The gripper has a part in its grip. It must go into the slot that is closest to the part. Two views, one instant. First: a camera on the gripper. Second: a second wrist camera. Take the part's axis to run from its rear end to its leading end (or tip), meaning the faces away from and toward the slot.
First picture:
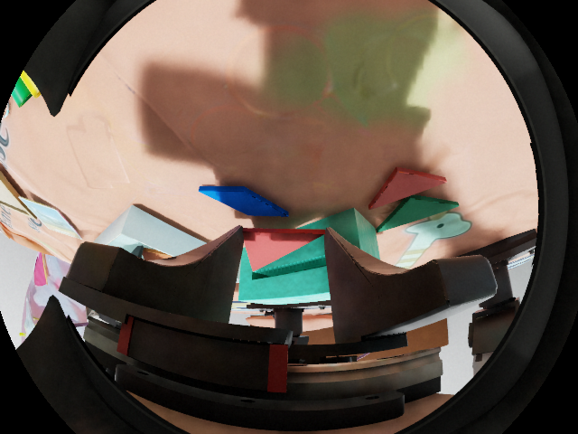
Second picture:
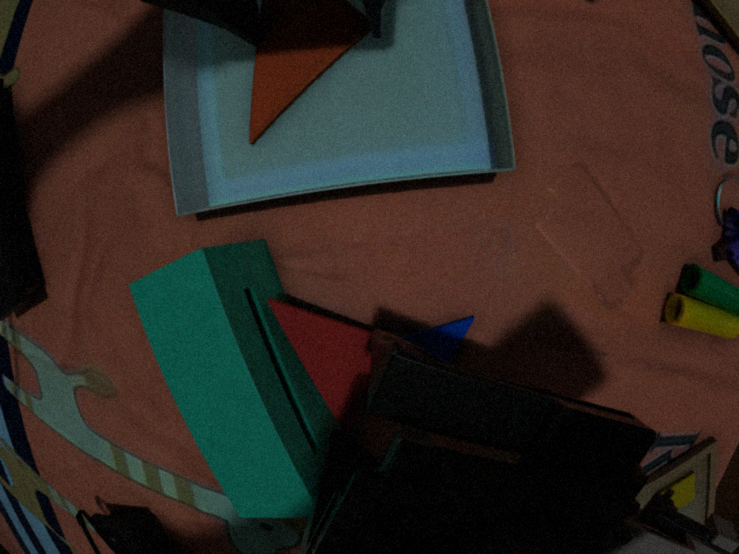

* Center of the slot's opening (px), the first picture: x=285, y=269
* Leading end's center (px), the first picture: x=284, y=254
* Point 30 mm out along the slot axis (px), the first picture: x=259, y=261
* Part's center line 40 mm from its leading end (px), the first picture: x=244, y=231
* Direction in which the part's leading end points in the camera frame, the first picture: [0.71, 0.49, 0.51]
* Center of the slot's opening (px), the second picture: x=283, y=375
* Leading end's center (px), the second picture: x=309, y=373
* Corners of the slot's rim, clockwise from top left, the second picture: x=243, y=289, x=252, y=285, x=320, y=447, x=315, y=457
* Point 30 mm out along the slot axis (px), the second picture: x=340, y=361
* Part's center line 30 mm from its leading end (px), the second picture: x=364, y=349
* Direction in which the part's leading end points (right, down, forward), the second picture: [-0.91, 0.42, 0.04]
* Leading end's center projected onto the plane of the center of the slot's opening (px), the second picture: x=295, y=376
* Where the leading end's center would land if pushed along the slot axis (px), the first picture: x=290, y=256
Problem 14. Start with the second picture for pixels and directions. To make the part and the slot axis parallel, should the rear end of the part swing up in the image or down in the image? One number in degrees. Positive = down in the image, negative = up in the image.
9
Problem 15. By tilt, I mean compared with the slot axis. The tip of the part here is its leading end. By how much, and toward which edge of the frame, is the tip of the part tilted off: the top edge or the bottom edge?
9° toward the bottom edge
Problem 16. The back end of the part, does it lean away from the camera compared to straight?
Yes
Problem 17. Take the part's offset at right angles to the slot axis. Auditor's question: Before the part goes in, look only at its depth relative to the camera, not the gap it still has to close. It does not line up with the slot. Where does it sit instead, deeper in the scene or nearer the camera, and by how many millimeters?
Deeper in the scene, 11.7 mm
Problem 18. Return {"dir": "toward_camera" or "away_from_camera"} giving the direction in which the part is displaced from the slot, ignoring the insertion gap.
{"dir": "away_from_camera"}
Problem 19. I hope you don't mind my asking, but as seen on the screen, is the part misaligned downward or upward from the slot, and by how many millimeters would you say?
Downward, 1.9 mm
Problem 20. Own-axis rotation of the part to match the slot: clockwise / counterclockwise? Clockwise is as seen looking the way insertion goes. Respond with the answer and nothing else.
Clockwise
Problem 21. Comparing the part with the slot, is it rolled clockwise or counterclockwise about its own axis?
Counterclockwise
